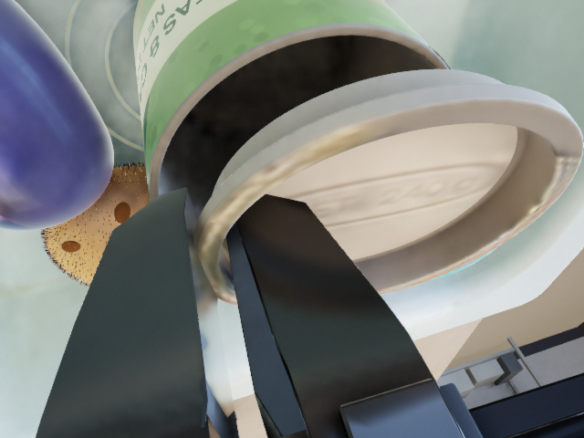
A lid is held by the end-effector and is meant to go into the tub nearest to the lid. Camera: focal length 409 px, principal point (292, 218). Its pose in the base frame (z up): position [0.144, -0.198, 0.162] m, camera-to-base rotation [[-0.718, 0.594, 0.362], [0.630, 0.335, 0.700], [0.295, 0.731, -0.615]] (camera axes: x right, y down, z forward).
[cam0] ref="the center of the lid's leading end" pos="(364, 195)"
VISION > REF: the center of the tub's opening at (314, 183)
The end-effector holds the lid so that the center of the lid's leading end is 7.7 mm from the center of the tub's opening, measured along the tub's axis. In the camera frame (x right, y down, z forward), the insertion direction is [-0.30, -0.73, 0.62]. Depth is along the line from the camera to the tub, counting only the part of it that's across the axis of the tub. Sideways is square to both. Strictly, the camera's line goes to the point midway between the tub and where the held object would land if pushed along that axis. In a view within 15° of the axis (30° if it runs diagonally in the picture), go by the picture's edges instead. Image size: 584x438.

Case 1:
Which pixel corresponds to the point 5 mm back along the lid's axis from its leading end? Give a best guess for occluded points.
(373, 217)
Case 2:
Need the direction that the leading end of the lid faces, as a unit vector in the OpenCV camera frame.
[-0.22, -0.84, 0.50]
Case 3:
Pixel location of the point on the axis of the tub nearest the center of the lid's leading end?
(328, 211)
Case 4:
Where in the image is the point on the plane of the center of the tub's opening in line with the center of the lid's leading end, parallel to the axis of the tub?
(349, 168)
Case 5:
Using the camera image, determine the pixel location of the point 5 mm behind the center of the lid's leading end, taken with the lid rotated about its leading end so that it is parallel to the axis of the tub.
(376, 214)
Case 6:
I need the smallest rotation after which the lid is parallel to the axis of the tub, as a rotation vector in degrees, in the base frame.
[4, -9, 0]
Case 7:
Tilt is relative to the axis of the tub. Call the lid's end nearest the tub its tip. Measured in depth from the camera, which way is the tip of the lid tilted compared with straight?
Toward the camera
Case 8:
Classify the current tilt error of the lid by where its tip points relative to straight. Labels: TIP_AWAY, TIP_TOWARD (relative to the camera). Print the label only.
TIP_TOWARD
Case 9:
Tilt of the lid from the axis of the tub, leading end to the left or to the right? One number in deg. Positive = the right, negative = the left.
8
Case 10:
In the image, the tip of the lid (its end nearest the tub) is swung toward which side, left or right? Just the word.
right
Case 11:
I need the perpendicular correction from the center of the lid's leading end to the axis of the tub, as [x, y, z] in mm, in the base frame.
[6.7, -3.0, 0.0]
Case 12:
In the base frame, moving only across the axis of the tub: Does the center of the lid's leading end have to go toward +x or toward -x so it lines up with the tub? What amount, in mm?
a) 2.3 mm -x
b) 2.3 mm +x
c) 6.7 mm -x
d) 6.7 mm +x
d
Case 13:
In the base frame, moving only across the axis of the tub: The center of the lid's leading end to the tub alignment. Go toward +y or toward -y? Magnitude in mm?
-y, 3.0 mm
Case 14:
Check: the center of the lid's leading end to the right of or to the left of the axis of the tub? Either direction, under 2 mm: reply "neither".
Right
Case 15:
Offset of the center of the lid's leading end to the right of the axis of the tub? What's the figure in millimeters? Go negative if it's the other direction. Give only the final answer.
7.3
